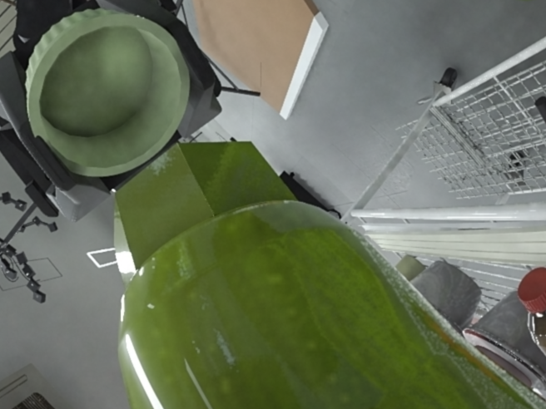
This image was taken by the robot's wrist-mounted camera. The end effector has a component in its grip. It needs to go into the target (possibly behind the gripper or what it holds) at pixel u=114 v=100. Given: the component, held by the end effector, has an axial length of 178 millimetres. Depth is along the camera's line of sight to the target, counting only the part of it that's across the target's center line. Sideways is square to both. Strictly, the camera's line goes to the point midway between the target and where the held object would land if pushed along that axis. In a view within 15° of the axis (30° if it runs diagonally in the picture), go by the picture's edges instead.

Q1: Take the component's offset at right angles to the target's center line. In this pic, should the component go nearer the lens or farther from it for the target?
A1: Nearer
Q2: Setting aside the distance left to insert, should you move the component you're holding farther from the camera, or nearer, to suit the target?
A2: Nearer
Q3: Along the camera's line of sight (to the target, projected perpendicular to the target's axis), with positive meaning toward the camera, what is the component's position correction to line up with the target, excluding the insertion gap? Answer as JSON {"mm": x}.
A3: {"mm": 9}
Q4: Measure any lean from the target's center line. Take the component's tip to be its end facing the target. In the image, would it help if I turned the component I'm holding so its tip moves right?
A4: No
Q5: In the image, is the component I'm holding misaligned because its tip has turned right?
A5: Yes
